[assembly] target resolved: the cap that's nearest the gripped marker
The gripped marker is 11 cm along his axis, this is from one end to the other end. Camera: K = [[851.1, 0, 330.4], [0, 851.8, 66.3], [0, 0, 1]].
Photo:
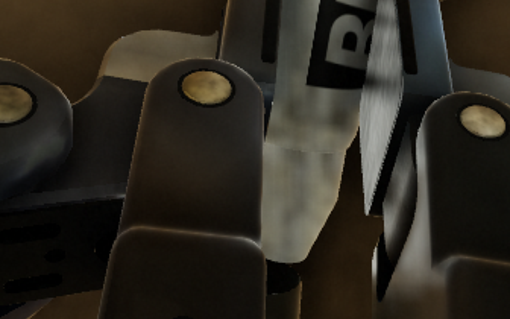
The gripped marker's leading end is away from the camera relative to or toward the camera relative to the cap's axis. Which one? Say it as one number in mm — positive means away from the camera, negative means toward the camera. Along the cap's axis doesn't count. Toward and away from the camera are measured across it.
2.7
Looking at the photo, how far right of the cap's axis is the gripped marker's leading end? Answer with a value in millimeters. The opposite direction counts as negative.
3.8
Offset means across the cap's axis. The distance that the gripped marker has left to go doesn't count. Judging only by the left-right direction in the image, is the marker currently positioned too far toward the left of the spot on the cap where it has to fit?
No
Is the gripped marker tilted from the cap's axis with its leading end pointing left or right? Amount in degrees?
left, 1 degree
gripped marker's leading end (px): (280, 252)
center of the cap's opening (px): (252, 274)
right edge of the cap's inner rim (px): (299, 281)
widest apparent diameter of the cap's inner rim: 96 px
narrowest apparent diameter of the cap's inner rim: 39 px
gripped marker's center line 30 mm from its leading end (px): (312, 65)
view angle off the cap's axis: 67 degrees
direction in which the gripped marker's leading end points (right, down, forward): [-0.17, 0.97, 0.17]
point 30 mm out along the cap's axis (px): (280, 84)
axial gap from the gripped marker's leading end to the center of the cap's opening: 3.2 mm
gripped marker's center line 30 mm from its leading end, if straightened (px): (309, 64)
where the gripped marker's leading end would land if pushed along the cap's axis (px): (277, 271)
